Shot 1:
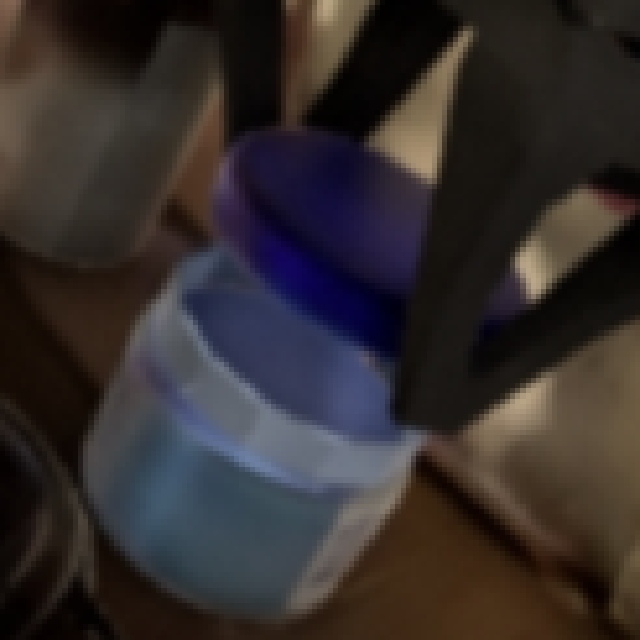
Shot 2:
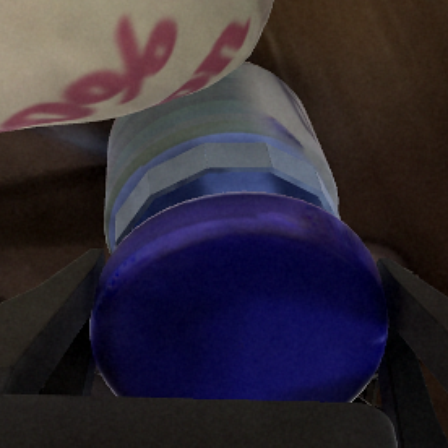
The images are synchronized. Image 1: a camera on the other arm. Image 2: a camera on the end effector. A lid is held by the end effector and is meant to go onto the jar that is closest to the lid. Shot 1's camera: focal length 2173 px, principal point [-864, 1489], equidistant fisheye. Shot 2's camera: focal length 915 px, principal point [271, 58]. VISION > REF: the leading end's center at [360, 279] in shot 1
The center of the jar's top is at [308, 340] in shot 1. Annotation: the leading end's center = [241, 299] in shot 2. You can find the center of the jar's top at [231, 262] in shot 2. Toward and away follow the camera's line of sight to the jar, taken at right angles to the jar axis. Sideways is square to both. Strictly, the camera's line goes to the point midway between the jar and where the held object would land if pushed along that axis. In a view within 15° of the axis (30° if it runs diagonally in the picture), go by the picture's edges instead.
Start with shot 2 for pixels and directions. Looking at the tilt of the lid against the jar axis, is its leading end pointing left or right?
right
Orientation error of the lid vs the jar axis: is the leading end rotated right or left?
right
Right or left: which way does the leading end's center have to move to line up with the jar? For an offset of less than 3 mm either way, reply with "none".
none
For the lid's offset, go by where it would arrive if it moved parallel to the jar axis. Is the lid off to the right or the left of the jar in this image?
The right
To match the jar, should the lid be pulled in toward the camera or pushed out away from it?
Pushed out
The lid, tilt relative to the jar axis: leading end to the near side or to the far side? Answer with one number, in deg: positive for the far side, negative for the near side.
2
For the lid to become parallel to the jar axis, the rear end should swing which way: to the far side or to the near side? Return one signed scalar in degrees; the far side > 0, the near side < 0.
2
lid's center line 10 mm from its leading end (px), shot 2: [242, 333]
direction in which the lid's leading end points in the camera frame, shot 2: [-0.04, -0.44, 0.89]
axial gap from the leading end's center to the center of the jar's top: 16 mm
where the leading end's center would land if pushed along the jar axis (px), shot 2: [232, 250]
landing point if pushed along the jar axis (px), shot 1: [324, 342]
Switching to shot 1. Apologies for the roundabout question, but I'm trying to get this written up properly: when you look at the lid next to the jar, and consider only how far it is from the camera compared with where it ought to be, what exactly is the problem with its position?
It's too far from the camera
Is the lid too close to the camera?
No.
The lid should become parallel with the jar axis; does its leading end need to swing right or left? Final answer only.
left
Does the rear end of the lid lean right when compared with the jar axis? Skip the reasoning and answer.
no
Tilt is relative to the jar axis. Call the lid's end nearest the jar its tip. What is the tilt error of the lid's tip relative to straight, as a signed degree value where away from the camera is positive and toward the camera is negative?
-5°
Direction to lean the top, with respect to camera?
Toward the camera.
